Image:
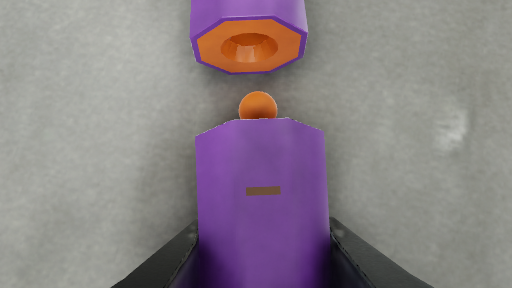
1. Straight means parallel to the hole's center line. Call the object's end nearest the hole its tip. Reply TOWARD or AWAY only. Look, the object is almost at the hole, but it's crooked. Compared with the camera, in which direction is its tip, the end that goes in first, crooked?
AWAY

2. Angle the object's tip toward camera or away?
toward

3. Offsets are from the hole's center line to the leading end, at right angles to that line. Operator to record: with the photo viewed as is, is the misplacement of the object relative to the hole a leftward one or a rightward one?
Rightward

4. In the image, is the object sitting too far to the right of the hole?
Yes

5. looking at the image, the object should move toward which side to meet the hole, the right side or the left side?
the left side
